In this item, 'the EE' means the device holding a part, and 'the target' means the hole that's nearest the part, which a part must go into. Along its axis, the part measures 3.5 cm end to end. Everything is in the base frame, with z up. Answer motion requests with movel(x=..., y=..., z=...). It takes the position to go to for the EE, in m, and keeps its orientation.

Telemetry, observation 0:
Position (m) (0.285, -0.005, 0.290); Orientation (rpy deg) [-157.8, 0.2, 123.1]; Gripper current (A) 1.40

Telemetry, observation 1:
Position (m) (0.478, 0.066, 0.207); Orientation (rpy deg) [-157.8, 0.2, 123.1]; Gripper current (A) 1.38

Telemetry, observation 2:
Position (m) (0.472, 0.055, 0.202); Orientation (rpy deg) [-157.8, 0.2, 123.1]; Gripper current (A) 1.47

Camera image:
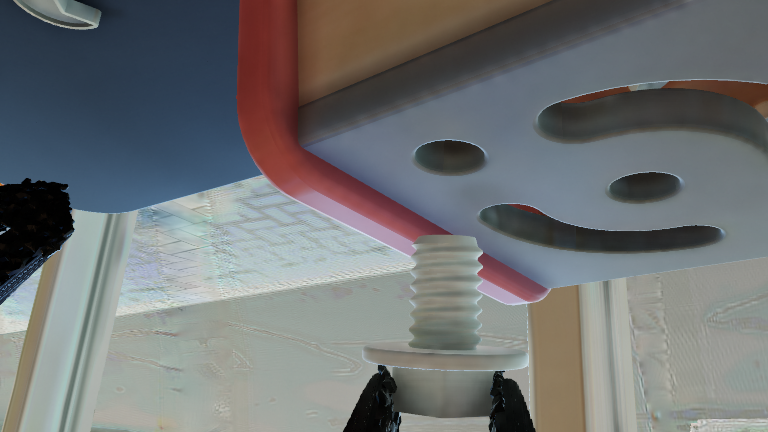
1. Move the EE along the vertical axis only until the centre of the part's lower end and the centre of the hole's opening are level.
movel(x=0.472, y=0.055, z=0.183)
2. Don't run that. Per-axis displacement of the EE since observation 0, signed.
(0.187, 0.060, -0.088)
